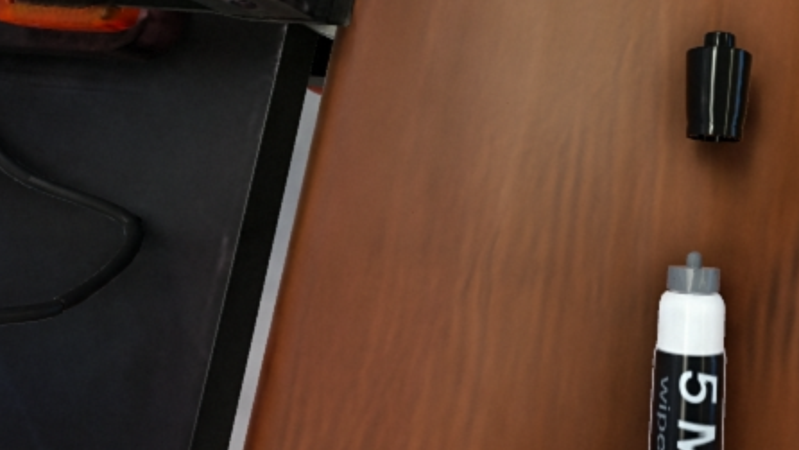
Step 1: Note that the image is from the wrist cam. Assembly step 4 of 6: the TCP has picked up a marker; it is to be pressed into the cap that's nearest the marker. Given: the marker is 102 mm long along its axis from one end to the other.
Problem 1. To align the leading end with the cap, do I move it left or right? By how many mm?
Right, 3.2 mm
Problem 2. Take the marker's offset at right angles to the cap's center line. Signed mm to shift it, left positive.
-3.2 mm
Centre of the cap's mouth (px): [714, 138]
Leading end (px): [694, 251]
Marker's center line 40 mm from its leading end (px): [686, 425]
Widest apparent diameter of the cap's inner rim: 52 px
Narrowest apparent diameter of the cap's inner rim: 6 px
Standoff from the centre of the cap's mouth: 29.1 mm
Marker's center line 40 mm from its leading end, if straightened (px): [683, 423]
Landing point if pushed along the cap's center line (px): [701, 138]
